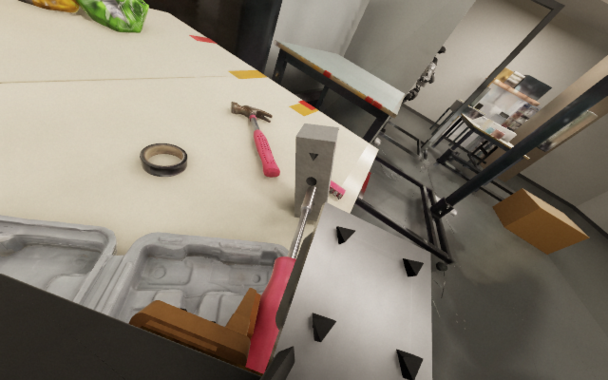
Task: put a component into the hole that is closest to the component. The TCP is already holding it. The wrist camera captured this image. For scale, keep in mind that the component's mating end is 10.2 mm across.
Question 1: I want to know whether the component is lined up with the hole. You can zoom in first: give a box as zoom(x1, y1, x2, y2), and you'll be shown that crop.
zoom(260, 140, 360, 240)
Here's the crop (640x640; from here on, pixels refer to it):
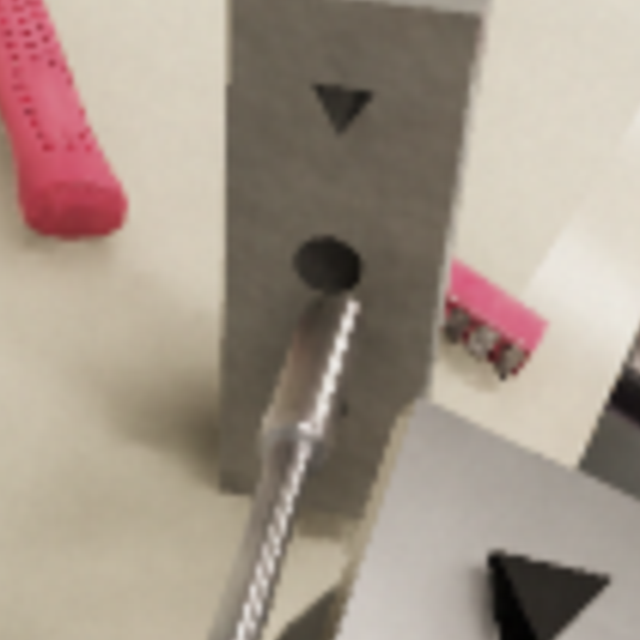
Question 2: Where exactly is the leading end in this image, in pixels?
(333, 319)
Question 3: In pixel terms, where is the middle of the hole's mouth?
(328, 266)
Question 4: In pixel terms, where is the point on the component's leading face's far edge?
(325, 344)
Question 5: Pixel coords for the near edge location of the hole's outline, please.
(337, 239)
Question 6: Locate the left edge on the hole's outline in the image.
(295, 255)
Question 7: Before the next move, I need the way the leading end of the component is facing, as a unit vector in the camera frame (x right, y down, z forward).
[0.21, -0.56, 0.81]
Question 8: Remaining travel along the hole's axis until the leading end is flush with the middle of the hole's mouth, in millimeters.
9 mm
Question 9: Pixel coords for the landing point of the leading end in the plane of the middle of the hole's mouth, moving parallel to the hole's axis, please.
(343, 288)
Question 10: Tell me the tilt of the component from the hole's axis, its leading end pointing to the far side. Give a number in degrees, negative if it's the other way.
3
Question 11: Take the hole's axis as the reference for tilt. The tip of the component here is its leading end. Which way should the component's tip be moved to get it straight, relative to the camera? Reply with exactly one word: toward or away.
toward
